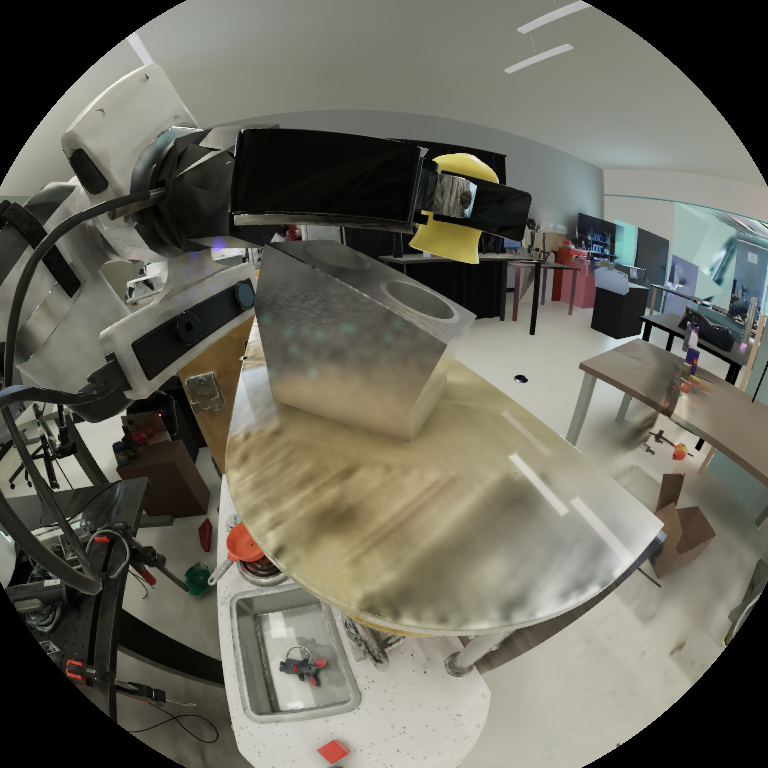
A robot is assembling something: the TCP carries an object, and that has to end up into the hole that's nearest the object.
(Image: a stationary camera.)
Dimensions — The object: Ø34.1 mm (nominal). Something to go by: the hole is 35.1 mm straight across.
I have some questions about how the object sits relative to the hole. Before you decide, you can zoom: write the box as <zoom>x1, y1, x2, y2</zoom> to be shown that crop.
<zoom>310, 80, 600, 370</zoom>
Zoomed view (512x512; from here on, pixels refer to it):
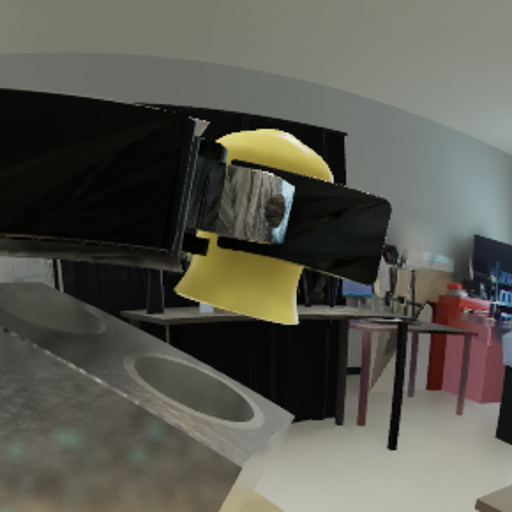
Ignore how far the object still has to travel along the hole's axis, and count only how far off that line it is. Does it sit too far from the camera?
Yes.
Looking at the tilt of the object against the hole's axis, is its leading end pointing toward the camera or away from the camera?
toward
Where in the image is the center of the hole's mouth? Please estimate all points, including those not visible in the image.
(195, 386)
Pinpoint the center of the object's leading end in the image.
(236, 306)
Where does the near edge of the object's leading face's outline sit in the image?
(233, 312)
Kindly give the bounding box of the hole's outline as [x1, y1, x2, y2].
[133, 356, 254, 421]
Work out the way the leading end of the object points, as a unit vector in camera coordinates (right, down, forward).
[-0.19, 0.82, 0.53]
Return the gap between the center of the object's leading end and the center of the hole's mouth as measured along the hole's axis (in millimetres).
23.8
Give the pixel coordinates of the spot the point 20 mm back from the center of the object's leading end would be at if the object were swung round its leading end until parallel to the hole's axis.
(267, 240)
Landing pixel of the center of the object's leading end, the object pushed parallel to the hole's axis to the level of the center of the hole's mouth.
(201, 382)
